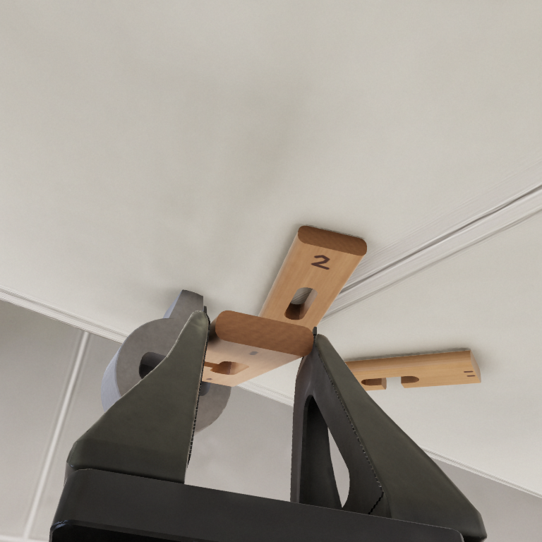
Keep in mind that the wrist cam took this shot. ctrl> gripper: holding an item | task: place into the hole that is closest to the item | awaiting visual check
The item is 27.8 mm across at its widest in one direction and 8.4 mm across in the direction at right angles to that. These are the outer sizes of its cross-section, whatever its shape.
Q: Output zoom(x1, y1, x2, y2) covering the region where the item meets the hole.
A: zoom(80, 260, 360, 540)
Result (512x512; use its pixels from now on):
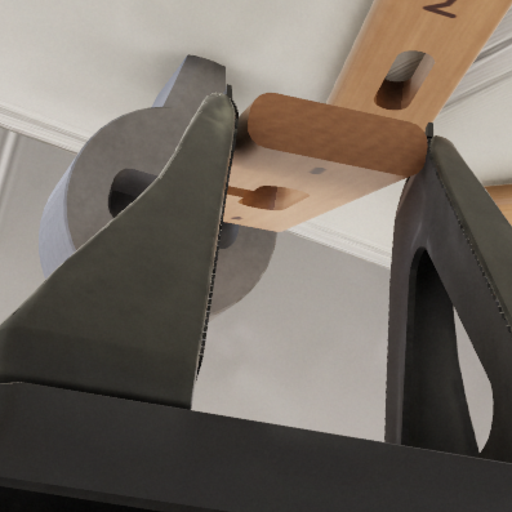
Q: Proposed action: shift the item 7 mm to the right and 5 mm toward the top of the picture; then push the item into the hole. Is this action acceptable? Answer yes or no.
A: No. That move goes the wrong way. Swing the item's rear end 9° to the right and 13° toward the top of the picture, pivoting on its leading end. Twist it 3° clockwise, as seen from its rear end. Shift the item 7 mm to the left and 5 mm toward the top of the picture. Then slide it straight in.
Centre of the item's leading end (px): [234, 204]
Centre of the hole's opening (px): [175, 208]
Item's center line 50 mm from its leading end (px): [280, 173]
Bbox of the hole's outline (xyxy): [108, 169, 240, 248]
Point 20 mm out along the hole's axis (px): [202, 181]
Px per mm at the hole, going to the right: 4.0
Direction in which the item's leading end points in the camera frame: [-0.27, 0.27, 0.93]
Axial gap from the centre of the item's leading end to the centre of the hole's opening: 21 mm
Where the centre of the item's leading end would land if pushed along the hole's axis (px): [203, 232]
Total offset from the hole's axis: 9 mm
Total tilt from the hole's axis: 16°
